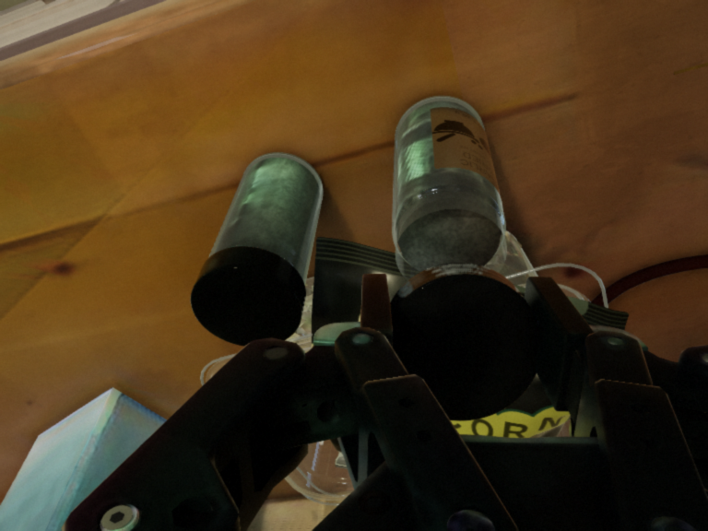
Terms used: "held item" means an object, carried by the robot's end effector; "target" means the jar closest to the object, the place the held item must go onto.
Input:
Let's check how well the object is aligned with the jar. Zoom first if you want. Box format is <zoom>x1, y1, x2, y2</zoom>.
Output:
<zoom>270, 50, 650, 430</zoom>
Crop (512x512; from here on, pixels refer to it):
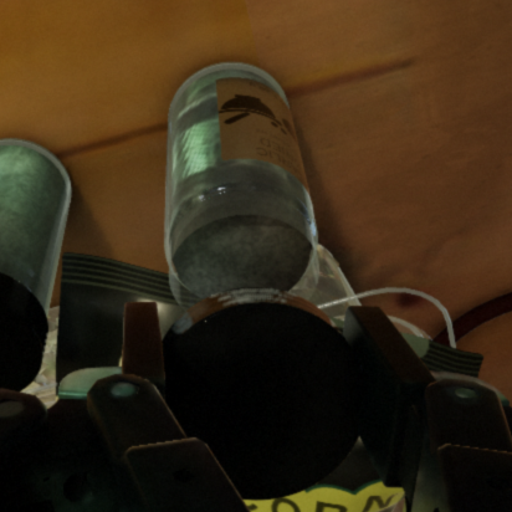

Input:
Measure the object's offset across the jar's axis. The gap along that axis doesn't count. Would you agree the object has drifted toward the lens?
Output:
Yes

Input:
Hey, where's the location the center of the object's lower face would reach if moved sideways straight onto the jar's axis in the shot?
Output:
(253, 386)

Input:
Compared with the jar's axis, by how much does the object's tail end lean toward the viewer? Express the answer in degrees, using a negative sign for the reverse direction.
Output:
24.2

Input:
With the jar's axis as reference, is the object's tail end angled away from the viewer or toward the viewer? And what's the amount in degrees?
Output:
24.2 degrees toward

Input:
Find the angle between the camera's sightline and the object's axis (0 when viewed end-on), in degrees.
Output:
23.3

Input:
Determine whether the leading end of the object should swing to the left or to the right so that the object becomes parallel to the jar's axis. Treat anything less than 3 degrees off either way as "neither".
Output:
Right

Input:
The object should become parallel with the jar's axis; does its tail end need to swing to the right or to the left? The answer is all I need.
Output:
Left

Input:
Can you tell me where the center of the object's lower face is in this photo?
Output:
(251, 382)

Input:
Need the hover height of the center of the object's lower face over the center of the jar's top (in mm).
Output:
47.8

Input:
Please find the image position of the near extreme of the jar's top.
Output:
(235, 200)

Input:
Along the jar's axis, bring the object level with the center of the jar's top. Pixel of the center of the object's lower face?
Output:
(239, 252)

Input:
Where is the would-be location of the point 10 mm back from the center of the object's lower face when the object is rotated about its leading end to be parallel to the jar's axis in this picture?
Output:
(254, 416)

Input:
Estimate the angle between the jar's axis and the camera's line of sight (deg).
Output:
37.8
